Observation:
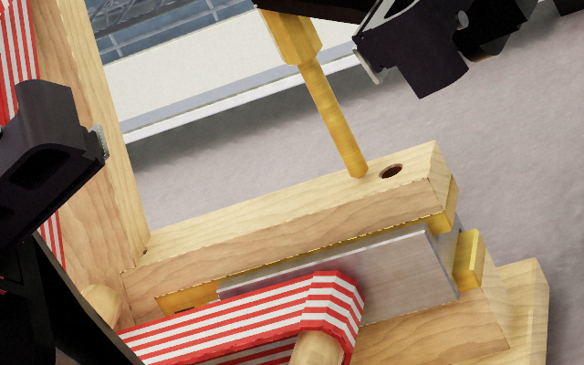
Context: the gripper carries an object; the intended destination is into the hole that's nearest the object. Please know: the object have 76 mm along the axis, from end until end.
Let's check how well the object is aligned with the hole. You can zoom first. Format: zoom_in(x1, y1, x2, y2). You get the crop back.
zoom_in(300, 80, 430, 210)
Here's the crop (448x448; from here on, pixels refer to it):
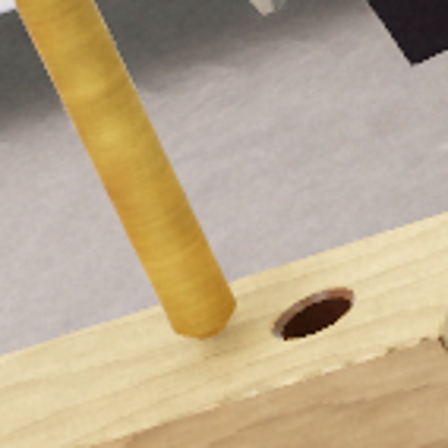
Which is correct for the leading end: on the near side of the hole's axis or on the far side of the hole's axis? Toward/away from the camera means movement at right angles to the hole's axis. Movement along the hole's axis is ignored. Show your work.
Leading end at (210, 328), hole at (313, 312)
Gap along the axis ≈ 1.7 mm
Pushed straight in, it lands at (219, 344)
Its miss has a component of 13.0 px to the far side
Scale that way ≈ 4.94 px/mm
Offset = 13.0 / 4.94 = 2.6 mm
=> Far side
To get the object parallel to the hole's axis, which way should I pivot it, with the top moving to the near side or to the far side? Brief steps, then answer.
If it were straight, the object would be seen about 65° from end-on
It's seen about 62° from end-on
Its top leans 65 - 62 = 3° to the near side, so its leading end points to the far side
=> Far side
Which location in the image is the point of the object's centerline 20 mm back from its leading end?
(119, 136)
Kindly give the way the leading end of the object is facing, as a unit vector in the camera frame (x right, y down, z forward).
[0.41, 0.80, 0.45]
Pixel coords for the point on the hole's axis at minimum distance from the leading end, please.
(304, 295)
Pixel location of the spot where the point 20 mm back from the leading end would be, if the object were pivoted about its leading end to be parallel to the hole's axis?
(112, 134)
